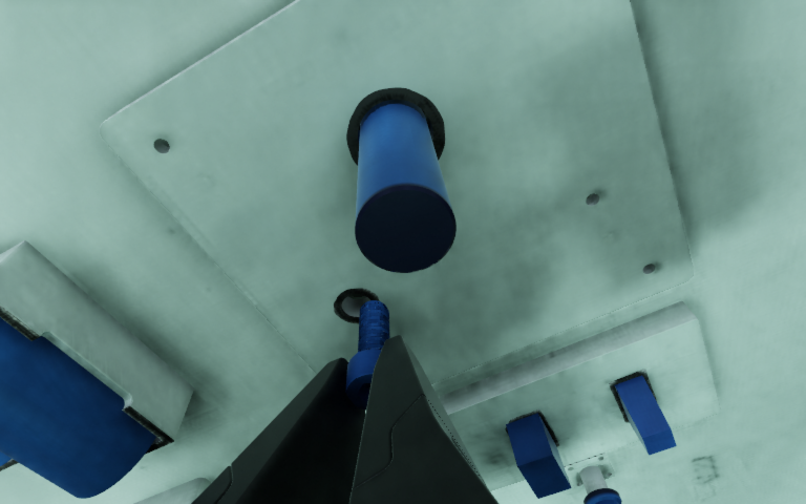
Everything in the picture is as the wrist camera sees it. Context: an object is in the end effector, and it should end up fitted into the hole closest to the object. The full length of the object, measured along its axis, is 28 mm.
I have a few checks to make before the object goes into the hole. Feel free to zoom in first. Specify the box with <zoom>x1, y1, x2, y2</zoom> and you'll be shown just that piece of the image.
<zoom>320, 270, 440, 390</zoom>
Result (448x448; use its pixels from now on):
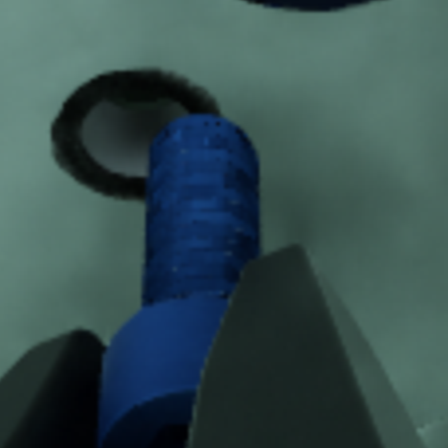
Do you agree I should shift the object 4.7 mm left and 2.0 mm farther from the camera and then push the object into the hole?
Yes. It's already straight, so go ahead.
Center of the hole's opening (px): (139, 137)
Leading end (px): (203, 157)
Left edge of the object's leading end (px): (148, 156)
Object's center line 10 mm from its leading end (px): (202, 253)
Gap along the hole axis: 4.6 mm
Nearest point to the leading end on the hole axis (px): (137, 178)
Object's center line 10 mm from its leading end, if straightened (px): (205, 253)
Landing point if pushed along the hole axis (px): (203, 116)
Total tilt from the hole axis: 0.9 degrees
